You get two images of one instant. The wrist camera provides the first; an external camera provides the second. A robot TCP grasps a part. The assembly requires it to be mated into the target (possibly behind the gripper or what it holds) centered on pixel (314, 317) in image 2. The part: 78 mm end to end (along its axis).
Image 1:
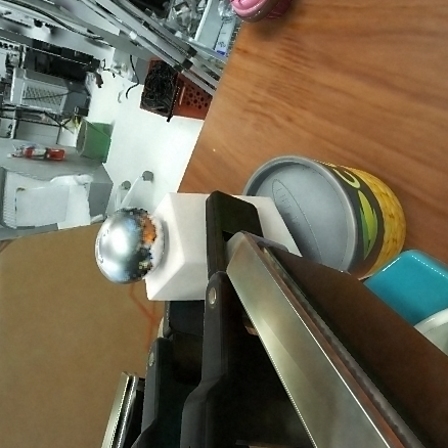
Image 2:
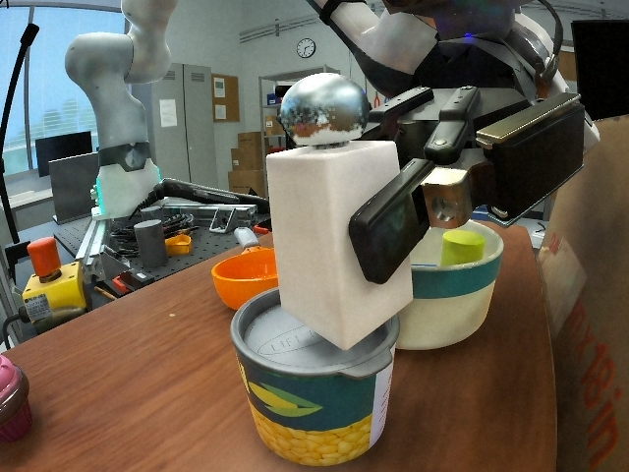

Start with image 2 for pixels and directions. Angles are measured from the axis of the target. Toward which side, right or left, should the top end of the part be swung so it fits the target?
right

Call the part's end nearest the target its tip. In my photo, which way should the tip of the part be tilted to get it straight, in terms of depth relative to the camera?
Toward the camera

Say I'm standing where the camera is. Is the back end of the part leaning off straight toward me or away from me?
Toward

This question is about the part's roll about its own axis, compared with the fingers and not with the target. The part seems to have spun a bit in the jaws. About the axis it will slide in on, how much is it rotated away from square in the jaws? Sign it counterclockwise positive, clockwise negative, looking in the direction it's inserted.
-3°

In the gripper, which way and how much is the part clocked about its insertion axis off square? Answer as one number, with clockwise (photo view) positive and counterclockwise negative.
3°

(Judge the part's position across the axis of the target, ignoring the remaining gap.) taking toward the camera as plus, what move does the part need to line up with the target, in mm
-5.8 mm

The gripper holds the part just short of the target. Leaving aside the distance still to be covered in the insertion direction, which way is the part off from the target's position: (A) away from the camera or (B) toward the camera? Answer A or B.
B

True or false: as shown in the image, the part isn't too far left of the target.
True

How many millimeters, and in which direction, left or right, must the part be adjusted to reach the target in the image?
12.2 mm, left

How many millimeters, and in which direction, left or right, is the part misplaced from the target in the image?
12.2 mm, right
